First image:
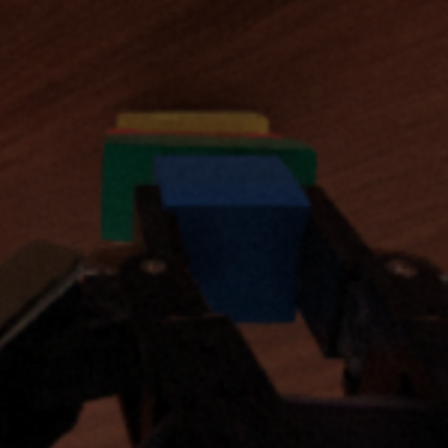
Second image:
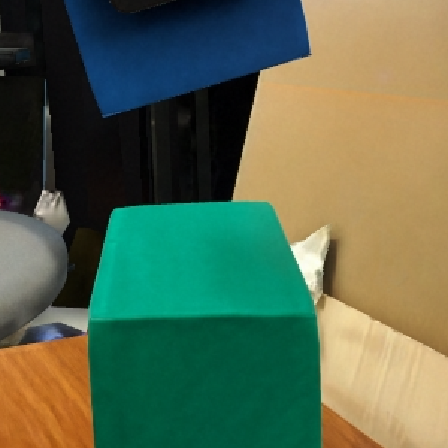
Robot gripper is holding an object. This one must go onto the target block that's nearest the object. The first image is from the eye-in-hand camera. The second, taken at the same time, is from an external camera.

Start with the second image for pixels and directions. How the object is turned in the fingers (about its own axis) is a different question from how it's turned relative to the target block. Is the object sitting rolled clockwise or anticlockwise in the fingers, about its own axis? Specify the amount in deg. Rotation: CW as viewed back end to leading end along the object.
anticlockwise, 0.1°
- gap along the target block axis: 26.9 mm
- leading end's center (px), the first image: (211, 209)
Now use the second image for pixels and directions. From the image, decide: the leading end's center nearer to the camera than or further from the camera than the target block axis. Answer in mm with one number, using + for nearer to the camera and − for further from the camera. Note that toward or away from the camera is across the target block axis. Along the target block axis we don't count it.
-1.4
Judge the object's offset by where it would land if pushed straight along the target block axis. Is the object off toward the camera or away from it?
away
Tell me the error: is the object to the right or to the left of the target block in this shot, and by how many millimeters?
To the right, 1.6 millimeters
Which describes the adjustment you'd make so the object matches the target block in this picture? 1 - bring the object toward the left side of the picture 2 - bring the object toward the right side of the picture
1
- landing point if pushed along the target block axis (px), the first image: (201, 190)
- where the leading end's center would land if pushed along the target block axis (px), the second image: (204, 243)
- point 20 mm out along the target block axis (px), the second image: (189, 116)
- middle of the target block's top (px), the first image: (206, 196)
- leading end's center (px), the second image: (199, 68)
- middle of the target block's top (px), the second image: (194, 246)
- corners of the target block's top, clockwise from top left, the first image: (102, 142), (319, 148), (311, 250), (99, 241)
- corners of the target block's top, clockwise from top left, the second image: (111, 205), (271, 198), (324, 311), (82, 315)
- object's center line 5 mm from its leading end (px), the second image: (190, 36)
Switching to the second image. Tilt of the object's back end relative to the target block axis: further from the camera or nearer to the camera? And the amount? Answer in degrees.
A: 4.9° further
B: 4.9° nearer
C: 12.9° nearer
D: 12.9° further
B
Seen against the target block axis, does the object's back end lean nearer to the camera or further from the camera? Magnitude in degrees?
nearer, 4.9°
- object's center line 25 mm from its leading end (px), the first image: (230, 258)
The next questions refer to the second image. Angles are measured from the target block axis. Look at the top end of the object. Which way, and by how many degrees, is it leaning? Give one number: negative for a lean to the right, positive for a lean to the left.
+13.5°
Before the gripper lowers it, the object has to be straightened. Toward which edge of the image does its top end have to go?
Right
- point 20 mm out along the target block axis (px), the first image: (213, 210)
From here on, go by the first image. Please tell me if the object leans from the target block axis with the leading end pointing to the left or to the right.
left
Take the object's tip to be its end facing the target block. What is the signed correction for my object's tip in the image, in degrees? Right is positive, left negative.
4.3°
